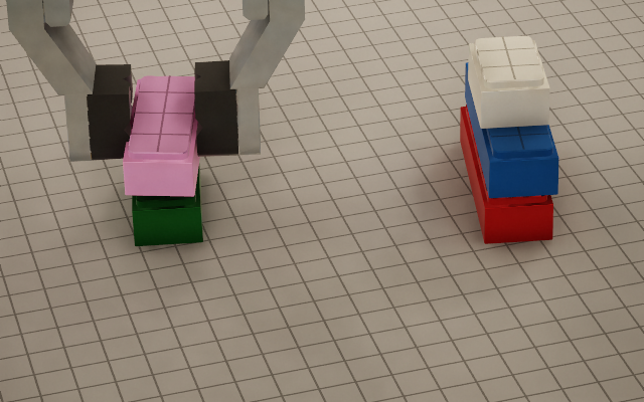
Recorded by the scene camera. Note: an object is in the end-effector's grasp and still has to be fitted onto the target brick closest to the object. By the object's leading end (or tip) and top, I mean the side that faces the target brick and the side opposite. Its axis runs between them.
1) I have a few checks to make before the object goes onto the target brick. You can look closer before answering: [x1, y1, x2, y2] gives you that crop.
[60, 90, 250, 280]
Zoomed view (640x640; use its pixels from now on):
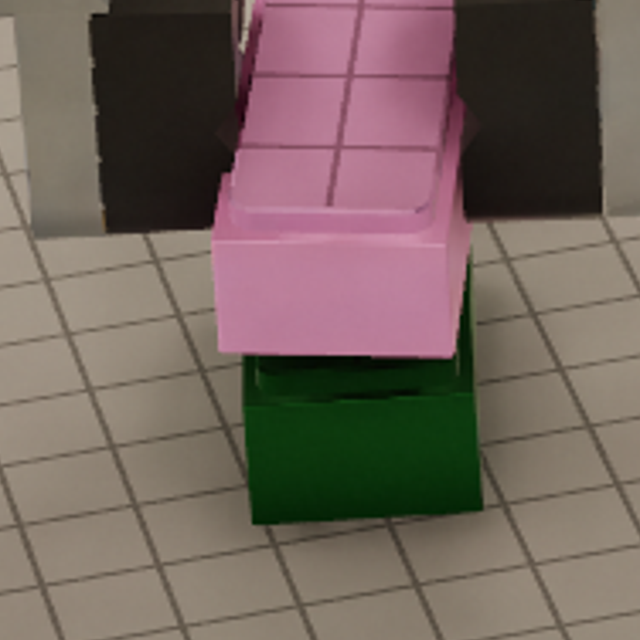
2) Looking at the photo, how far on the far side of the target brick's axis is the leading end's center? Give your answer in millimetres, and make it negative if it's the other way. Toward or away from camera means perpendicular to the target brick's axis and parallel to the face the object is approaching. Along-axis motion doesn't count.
-2.8
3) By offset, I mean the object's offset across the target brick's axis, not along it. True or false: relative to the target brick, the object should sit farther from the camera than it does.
True
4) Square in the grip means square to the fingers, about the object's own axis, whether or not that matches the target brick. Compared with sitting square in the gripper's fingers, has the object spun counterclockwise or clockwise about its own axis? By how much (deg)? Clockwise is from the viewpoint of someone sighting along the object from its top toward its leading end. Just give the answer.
Clockwise, 5.2°
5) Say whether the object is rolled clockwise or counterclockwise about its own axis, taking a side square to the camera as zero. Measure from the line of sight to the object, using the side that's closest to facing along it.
Clockwise
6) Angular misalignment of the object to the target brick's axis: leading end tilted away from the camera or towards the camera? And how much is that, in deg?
Away, 7.4°
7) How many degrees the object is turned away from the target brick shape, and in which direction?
6.3° clockwise
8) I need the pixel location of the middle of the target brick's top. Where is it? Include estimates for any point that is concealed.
x=354, y=255
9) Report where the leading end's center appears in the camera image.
x=358, y=211
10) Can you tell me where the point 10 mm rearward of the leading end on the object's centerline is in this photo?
x=351, y=94
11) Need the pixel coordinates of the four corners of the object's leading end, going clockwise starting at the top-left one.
x=268, y=71, x=493, y=75, x=454, y=358, x=218, y=353
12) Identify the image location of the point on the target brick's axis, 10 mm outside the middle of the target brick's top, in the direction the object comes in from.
x=345, y=130
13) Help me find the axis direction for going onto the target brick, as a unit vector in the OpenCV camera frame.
[0.03, 0.85, 0.52]
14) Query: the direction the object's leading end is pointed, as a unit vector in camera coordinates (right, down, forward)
[0.01, 0.78, 0.63]
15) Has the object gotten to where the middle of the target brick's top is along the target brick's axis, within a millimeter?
No
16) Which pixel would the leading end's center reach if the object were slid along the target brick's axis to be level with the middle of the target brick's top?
x=363, y=275
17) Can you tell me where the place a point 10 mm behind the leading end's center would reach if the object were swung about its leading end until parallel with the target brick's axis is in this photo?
x=349, y=84
